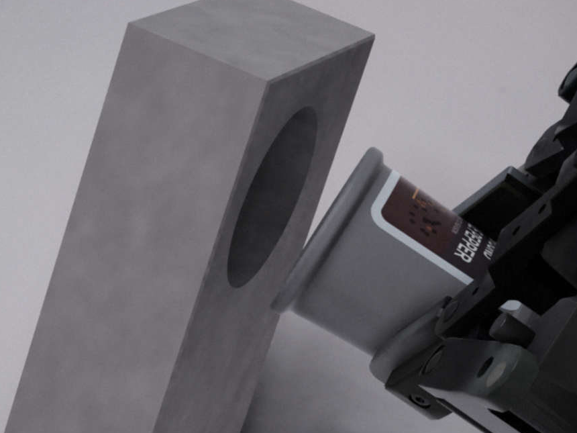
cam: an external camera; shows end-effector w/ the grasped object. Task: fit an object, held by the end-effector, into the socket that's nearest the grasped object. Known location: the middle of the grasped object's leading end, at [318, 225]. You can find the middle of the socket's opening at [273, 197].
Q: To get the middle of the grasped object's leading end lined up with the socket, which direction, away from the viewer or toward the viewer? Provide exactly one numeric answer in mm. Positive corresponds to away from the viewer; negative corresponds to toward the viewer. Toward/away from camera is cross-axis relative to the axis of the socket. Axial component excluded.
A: -3

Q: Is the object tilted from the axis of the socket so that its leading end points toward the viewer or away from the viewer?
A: toward

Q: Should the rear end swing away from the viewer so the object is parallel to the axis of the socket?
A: no

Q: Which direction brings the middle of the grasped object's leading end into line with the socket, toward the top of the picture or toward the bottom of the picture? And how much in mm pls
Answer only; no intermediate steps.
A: up, 2 mm

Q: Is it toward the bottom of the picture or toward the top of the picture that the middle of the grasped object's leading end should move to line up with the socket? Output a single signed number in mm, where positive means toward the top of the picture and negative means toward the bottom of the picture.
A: 2
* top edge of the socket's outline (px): [312, 107]
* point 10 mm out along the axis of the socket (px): [311, 214]
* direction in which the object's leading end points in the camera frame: [-0.84, -0.55, 0.00]
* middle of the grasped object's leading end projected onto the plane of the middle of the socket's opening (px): [272, 205]
